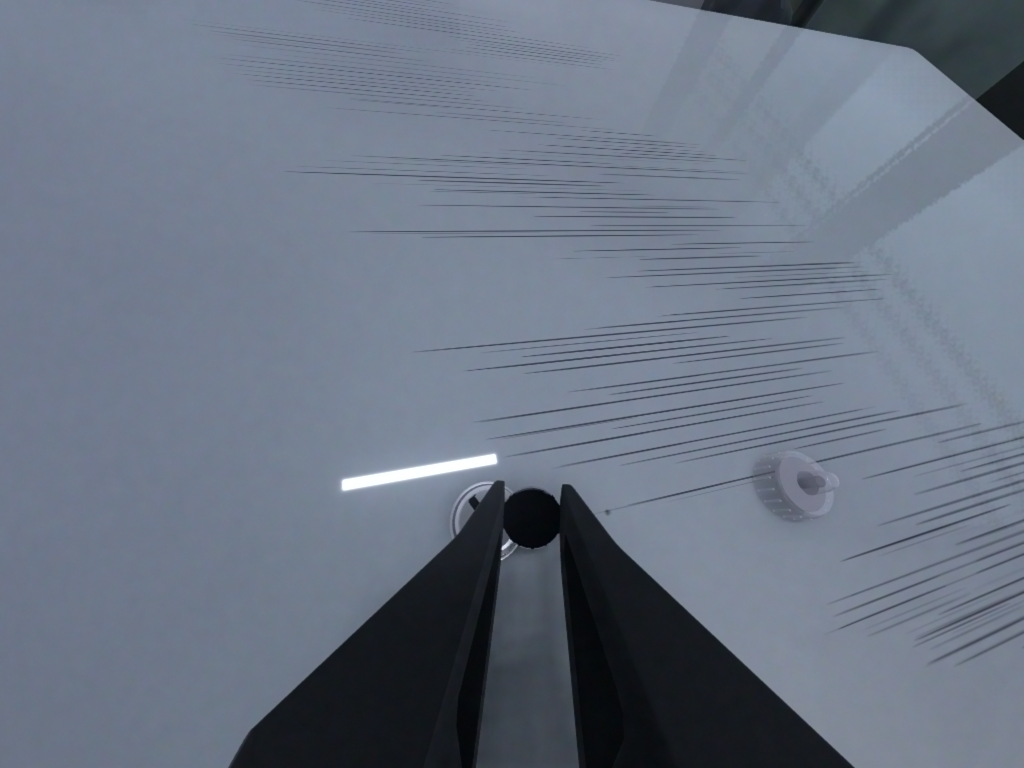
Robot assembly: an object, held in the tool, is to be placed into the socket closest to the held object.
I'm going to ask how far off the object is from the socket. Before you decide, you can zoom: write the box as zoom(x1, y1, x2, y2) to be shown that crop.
zoom(400, 410, 620, 630)
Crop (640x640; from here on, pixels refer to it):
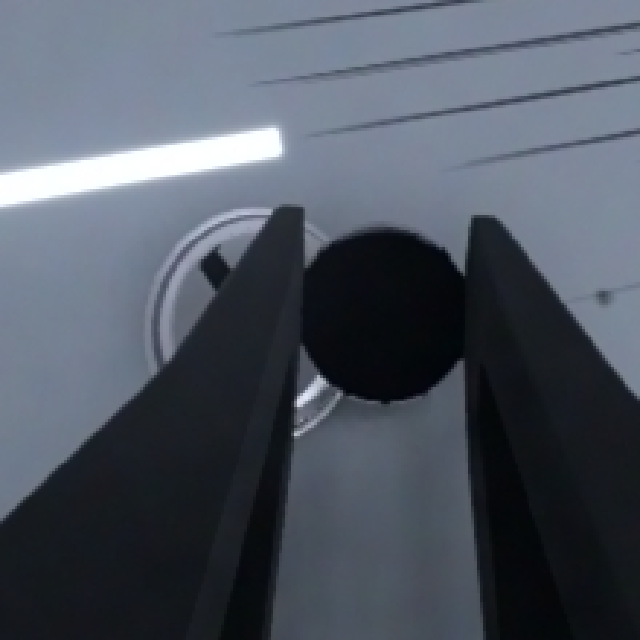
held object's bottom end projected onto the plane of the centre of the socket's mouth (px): (355, 307)

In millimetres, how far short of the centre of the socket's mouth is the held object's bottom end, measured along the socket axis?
Can't tell exactly from nearly end-on: probably 5 to 19 mm. A side view would settle it.

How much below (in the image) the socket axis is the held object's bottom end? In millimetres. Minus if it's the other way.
-1.7

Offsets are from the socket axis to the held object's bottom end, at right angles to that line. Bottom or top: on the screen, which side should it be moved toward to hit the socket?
bottom

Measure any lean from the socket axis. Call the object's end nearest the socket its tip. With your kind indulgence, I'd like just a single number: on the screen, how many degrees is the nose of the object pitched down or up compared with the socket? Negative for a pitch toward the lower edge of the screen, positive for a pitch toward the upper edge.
+22°

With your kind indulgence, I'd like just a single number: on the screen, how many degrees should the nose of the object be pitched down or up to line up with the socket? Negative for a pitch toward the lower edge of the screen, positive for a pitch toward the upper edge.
-22°
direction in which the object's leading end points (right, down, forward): [0.04, 0.03, 1.00]

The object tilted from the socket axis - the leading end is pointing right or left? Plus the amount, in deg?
Unclear from this view: somewhere between 10° left and 18° right. I'd look again from closer, or from another side.
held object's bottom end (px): (382, 305)
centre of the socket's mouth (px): (260, 321)
